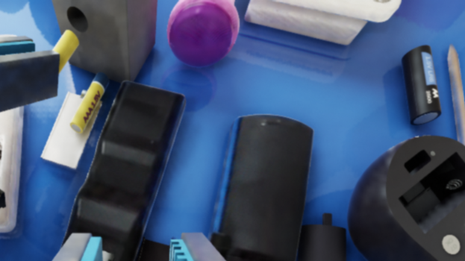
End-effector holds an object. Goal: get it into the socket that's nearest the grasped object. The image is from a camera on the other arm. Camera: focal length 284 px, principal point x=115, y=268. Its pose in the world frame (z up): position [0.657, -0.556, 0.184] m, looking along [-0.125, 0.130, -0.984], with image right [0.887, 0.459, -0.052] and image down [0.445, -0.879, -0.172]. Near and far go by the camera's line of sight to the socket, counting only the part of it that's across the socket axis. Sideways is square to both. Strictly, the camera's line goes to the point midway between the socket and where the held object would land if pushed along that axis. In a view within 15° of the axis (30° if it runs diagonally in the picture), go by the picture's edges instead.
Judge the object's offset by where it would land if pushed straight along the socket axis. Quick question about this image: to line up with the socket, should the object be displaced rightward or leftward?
It should be displaced leftward.
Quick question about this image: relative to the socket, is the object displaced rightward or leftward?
It's displaced rightward.
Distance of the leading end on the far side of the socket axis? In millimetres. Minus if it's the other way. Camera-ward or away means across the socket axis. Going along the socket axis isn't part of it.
+3
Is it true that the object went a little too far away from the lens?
Yes
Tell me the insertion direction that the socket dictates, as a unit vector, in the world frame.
[0.00, 1.00, 0.00]
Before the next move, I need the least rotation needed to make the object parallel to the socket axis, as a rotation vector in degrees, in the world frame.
[-5, 0, 6]
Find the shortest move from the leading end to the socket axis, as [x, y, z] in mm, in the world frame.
[-0.3, 0.0, 4.1]
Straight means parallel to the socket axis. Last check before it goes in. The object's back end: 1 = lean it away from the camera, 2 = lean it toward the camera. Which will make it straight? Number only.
2
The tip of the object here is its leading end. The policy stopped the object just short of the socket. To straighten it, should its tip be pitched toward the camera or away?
Its tip should be pitched away from the camera.
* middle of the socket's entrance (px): x=77, y=19
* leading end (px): x=72, y=37
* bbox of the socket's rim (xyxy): [67, 6, 88, 32]
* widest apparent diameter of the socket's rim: 29 px
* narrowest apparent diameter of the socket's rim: 16 px
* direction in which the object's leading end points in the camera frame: [0.54, -0.84, 0.03]
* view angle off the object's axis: 61°
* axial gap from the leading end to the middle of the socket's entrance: 9 mm
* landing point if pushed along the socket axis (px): x=79, y=26
